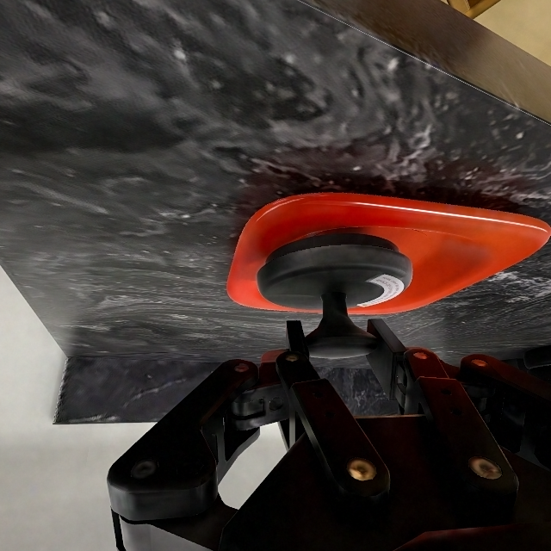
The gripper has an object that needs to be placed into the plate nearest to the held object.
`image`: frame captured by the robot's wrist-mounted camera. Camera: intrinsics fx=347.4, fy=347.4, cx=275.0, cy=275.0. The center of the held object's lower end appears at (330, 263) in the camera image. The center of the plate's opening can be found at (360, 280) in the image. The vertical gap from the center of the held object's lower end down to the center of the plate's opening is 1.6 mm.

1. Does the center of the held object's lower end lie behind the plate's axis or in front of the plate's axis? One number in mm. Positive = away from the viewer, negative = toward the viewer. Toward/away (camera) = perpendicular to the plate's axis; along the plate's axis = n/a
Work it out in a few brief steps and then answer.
Leading end at (330, 263), plate at (360, 280)
Gap along the axis ≈ 1.6 mm
Pushed straight in, it lands at (330, 260)
Its miss has a component of 23.1 px toward the viewer
Scale that way ≈ 0.67 px/mm
Offset = 23.1 / 0.67 = 34.5 mm
Answer: -34.5
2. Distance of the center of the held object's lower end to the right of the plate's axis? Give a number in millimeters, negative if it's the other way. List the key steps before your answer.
Leading end at (330, 263), plate at (360, 280)
Gap along the axis ≈ 1.6 mm
Pushed straight in, it lands at (330, 260)
Its miss has a component of 27.3 px to the left
Scale that way ≈ 1.86 px/mm
Offset = 27.3 / 1.86 = 14.7 mm
Answer: -14.7
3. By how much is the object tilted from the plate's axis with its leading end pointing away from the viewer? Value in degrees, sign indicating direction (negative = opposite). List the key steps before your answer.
If it were straight, the object would be seen about 67° from end-on
It's seen about 69° from end-on
Its tail end leans 69 - 67 = 2° away from the viewer, so its leading end points toward the viewer
Answer: -2
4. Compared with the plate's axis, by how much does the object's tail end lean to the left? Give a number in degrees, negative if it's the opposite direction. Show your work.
Leading end at (330, 263)
30 mm back along its center line: (335, 321)
If it were straight, that would be at (335, 321)
The difference has a component of 0.2 px to the right
At about 2.13 px/mm, that's 0.2 / 2.13 = 0.1 mm
Its tail end leans asin(0.1 / 30) = 0° that way
Answer: 0
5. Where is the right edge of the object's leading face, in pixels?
(399, 256)
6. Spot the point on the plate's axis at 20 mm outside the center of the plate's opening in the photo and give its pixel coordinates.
(363, 313)
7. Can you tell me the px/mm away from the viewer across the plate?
0.6
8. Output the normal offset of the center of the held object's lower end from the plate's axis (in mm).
37.4
